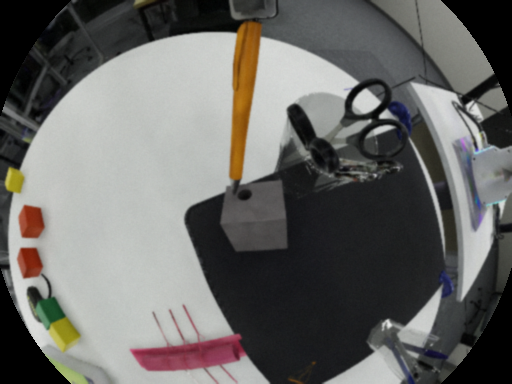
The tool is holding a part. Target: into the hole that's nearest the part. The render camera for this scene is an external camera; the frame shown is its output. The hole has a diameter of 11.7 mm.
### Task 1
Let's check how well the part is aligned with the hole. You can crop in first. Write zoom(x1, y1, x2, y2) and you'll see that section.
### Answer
zoom(170, 130, 270, 230)
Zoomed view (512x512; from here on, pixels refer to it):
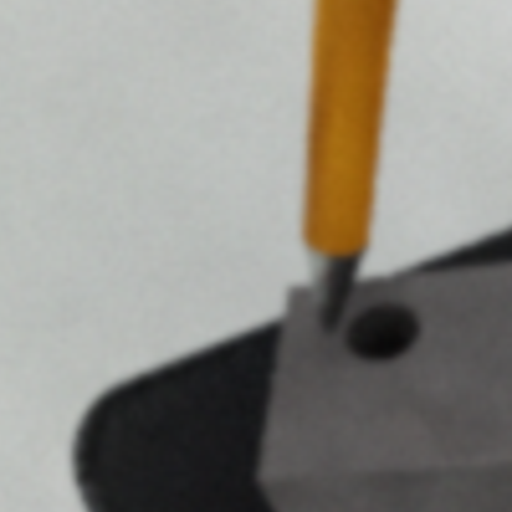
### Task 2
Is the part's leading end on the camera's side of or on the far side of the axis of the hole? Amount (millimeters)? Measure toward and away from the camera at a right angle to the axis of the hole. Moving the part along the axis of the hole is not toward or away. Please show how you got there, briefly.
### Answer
Leading end at (329, 327), hole at (382, 331)
Gap along the axis ≈ 0.4 mm
Pushed straight in, it lands at (329, 329)
Its miss has a component of 19.1 px away from the camera
Scale that way ≈ 4.54 px/mm
Offset = 19.1 / 4.54 = 4.2 mm
Answer: 4.2 mm to the far side
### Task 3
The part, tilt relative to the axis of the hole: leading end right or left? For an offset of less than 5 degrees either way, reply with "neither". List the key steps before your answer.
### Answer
Leading end at (329, 327)
30 mm back along its center line: (340, 166)
If it were straight, that would be at (277, 178)
The difference has a component of 63.9 px right
At about 7.33 px/mm, that's 63.9 / 7.33 = 8.7 mm
Its rear end leans asin(8.7 / 30) = 17° that way, so its leading end points left
Answer: Left
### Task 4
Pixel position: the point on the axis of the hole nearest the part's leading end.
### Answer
(382, 330)
